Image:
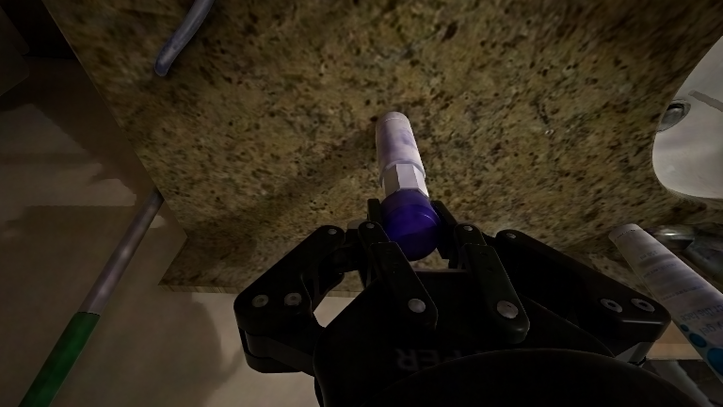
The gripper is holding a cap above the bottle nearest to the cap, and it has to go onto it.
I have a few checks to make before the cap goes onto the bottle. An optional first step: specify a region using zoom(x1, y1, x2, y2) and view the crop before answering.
zoom(330, 160, 460, 290)
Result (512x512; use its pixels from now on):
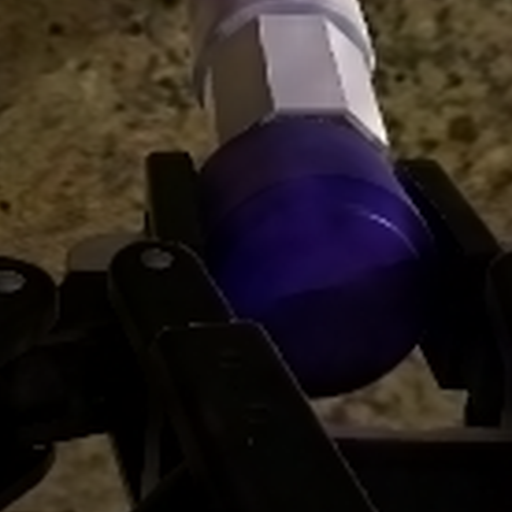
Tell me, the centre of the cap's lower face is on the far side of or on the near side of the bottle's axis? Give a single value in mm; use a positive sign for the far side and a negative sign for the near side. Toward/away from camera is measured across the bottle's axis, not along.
0.1
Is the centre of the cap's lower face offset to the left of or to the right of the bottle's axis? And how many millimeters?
3.3 mm left
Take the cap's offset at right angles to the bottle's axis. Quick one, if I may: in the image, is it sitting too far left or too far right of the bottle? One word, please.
left
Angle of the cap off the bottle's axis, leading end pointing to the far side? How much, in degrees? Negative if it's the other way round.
21
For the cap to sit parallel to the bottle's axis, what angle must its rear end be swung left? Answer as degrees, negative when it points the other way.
6
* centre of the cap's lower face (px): (288, 216)
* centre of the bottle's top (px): (300, 173)
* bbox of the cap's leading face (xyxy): [181, 114, 394, 309]
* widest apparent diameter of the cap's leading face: 216 px
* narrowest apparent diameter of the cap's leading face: 190 px
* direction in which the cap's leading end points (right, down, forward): [-0.02, -0.38, 0.93]
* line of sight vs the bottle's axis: 45°
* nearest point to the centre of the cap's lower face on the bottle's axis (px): (307, 212)
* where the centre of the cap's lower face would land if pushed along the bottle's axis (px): (281, 177)
